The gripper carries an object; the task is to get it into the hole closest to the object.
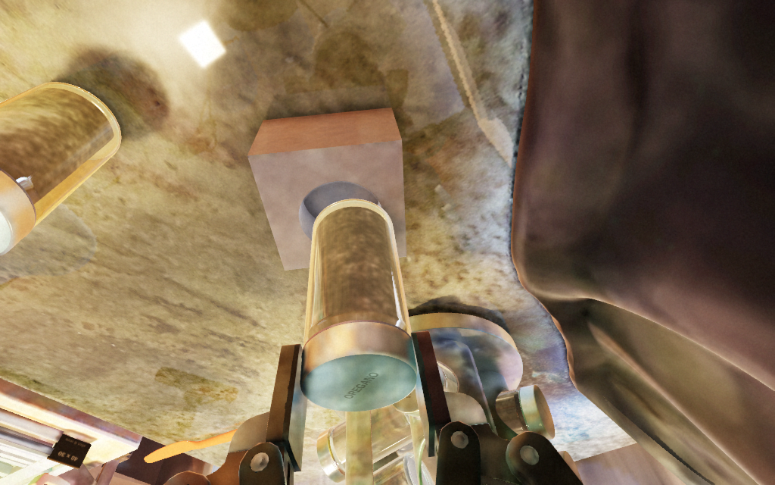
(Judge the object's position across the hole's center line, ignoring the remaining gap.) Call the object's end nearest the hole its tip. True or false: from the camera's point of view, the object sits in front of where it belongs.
False
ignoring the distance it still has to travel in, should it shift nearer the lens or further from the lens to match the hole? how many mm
nearer the lens, 4.8 mm
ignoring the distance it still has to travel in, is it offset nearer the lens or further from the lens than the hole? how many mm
further from the lens, 4.8 mm
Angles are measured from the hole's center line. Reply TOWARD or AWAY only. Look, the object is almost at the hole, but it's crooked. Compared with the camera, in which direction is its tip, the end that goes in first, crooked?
TOWARD
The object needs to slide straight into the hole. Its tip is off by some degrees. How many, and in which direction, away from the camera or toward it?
3 degrees, toward the camera.
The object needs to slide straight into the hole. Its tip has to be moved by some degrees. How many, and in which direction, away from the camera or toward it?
3 degrees, away from the camera.
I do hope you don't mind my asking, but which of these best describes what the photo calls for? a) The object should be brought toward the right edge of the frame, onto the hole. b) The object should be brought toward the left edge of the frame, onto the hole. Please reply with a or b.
b
